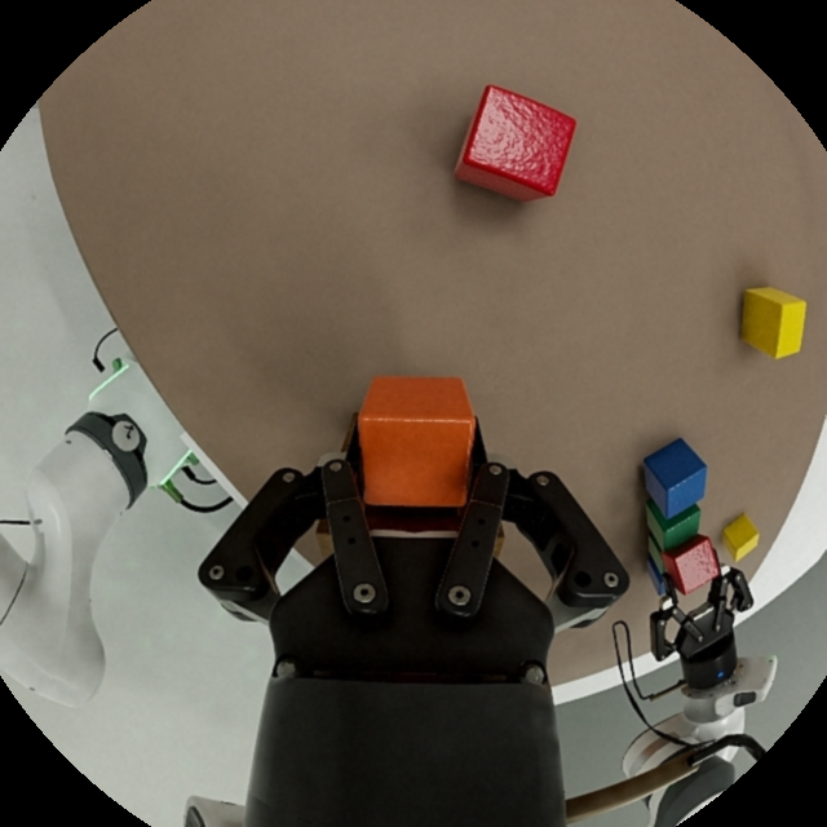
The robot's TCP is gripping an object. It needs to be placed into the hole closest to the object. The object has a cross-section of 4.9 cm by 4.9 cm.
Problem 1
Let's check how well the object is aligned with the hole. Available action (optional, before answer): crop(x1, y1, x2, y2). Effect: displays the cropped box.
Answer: crop(340, 370, 530, 560)
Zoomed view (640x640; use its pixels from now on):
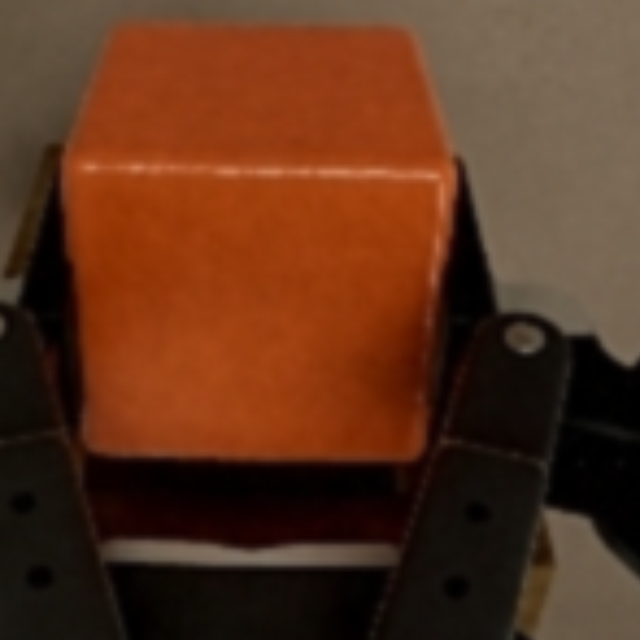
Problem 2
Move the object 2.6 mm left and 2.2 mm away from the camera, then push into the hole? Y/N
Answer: No. Swing the object's back end 3.5° towards the camera, pivoting on its leading end. Then make that move, and guide it straight in.
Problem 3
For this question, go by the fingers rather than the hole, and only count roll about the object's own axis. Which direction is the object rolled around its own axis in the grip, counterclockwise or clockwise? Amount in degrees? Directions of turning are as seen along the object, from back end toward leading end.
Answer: 0.2° clockwise
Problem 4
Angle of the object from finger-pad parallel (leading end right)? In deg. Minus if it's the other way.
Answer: -0.1
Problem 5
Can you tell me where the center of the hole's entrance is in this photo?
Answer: (240, 381)
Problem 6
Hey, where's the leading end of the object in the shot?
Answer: (256, 363)
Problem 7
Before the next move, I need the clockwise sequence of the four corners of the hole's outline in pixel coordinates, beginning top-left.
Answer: (105, 285), (383, 290), (408, 497), (65, 489)
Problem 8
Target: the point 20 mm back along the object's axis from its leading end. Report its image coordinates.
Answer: (258, 258)
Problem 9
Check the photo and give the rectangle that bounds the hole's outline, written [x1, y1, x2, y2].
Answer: [65, 285, 408, 497]
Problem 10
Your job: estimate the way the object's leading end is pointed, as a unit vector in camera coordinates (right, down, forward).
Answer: [-0.01, 0.89, 0.45]
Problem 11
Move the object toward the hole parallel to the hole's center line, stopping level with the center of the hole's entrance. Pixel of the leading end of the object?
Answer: (256, 391)
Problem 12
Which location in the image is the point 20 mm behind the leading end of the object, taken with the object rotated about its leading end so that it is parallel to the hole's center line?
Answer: (258, 262)
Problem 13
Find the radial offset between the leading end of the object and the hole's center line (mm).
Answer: 3.4
